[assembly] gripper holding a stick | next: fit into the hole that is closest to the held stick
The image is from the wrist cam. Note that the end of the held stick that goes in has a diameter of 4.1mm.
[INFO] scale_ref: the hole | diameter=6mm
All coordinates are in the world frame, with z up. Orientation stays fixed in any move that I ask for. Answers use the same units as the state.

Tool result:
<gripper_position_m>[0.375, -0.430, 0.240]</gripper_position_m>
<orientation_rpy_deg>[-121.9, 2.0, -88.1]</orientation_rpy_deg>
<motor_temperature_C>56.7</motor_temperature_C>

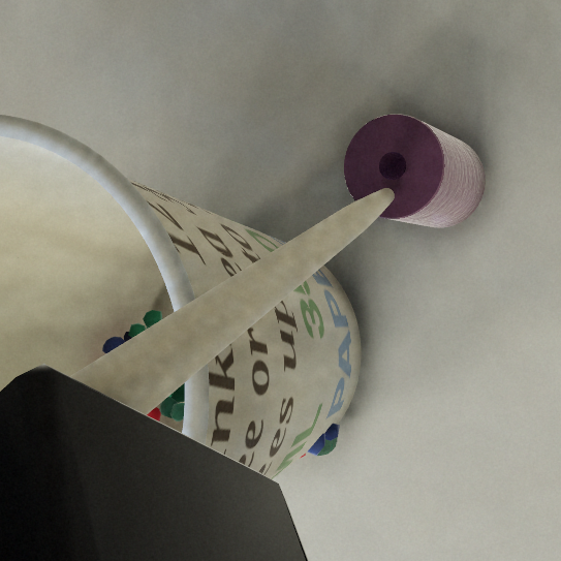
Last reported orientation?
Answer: [-121.9, 2.0, -88.1]
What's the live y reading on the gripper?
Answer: -0.430 m
